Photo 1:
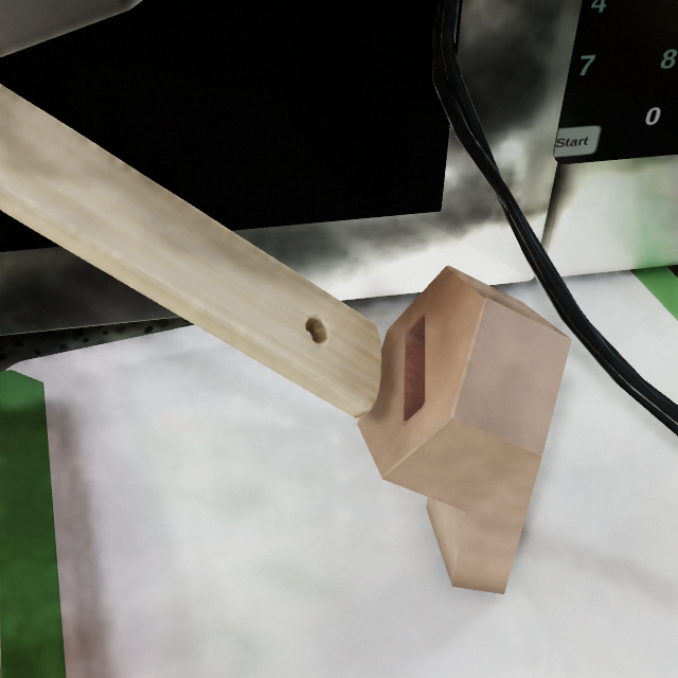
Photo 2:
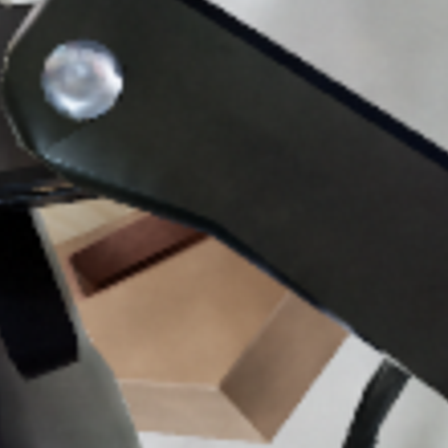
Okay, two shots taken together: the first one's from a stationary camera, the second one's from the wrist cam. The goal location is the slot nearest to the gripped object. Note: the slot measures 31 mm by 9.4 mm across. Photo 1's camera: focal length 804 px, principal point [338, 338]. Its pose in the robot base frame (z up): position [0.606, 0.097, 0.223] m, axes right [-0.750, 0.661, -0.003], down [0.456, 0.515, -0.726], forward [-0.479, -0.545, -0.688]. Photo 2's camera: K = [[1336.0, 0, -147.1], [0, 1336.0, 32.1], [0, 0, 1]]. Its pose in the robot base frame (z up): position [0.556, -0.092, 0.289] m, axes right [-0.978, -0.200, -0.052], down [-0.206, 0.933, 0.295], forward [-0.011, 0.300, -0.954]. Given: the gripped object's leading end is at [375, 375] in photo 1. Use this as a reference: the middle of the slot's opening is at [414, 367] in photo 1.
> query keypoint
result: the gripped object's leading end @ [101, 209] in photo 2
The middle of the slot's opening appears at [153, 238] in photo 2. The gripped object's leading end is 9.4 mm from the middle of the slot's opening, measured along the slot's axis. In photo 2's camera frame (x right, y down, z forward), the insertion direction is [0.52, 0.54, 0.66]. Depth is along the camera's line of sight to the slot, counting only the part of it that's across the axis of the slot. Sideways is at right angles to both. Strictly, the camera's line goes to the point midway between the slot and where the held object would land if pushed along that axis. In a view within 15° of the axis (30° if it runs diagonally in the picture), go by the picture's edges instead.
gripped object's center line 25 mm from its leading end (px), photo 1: [300, 329]
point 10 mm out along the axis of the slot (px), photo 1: [381, 352]
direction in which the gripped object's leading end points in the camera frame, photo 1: [0.73, 0.46, 0.50]
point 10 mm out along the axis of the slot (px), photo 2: [131, 212]
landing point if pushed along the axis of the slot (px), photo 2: [122, 234]
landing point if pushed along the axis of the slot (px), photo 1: [406, 388]

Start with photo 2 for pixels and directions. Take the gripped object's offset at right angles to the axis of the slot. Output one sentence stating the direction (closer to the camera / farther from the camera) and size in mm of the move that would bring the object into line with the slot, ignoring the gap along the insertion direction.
Move it 5 mm closer to the camera.

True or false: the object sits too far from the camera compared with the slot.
True

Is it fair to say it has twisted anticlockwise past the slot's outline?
No

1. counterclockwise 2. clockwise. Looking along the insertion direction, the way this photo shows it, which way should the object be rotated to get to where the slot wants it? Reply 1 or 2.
1

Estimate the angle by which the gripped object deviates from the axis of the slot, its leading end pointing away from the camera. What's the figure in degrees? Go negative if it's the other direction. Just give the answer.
12

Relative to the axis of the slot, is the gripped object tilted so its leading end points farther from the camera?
yes
